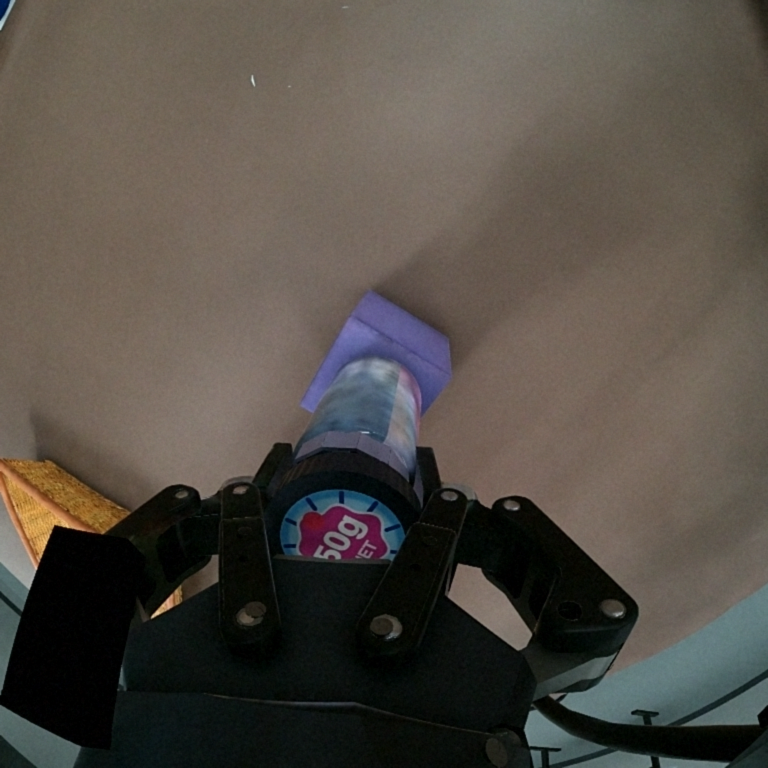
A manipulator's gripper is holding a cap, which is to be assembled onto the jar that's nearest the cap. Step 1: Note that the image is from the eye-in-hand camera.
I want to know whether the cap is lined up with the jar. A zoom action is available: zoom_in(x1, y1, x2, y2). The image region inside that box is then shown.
zoom_in(230, 400, 470, 640)
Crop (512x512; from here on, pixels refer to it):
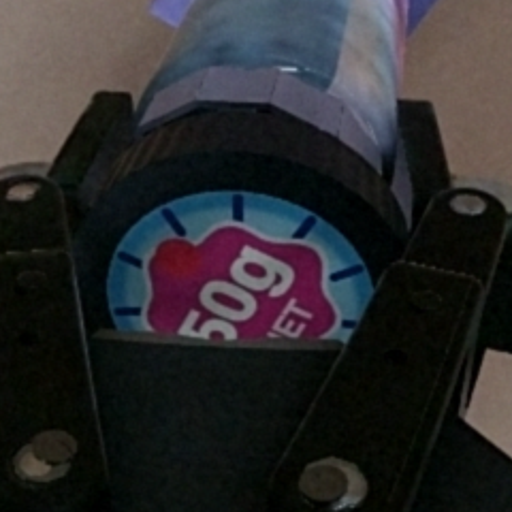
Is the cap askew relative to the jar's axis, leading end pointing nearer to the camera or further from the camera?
further
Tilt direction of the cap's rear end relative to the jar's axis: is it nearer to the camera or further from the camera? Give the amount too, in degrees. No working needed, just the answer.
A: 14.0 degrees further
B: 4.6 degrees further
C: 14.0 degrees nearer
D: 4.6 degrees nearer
C
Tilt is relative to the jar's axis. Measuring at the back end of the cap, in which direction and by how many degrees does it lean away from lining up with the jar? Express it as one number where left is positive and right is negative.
-2.6°
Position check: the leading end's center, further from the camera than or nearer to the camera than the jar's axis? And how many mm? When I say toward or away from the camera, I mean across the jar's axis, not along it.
0.0 mm
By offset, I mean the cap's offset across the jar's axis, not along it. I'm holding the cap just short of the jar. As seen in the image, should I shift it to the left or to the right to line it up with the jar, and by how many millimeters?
To the left, 2.3 mm
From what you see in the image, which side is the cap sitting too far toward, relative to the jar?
The right
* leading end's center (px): (247, 258)
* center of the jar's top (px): (246, 207)
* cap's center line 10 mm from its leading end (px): (240, 293)
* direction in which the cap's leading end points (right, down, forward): [0.01, -0.23, 0.97]
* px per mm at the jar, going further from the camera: 4.2
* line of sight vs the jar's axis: 44.2 degrees
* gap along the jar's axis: 11.2 mm
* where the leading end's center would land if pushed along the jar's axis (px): (259, 211)
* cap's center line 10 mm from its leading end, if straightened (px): (234, 304)
